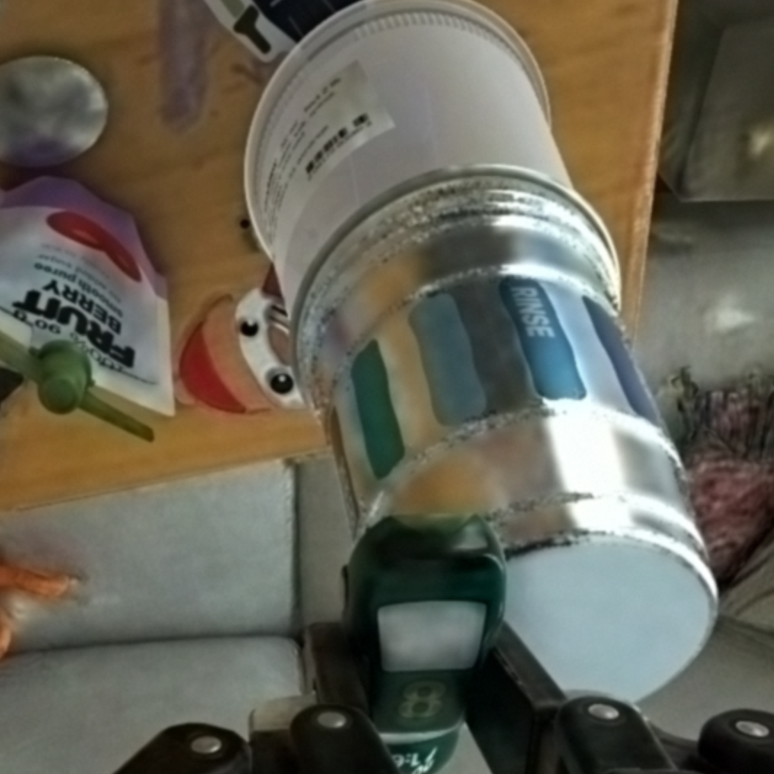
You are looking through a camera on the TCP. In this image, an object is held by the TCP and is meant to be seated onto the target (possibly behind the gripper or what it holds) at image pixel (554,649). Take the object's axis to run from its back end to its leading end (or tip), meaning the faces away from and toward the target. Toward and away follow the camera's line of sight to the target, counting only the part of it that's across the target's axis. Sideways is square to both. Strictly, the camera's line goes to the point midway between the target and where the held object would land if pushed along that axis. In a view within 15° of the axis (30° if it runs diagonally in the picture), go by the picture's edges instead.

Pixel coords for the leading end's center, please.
(399, 643)
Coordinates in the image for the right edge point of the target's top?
(721, 610)
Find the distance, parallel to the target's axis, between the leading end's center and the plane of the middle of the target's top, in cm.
0.4 cm
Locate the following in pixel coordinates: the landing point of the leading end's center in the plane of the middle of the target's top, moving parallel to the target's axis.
(396, 626)
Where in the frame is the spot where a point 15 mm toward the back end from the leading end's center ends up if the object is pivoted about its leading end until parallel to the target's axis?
(411, 705)
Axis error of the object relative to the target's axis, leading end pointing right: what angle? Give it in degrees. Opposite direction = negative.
0
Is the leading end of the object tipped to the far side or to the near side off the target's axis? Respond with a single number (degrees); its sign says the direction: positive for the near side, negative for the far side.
1
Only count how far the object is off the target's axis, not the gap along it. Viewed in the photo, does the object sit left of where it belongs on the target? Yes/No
Yes
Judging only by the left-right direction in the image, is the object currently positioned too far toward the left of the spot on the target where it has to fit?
Yes
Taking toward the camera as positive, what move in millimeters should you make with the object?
-20 mm
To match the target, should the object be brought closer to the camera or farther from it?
Farther
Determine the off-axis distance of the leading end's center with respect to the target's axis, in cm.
3.5 cm
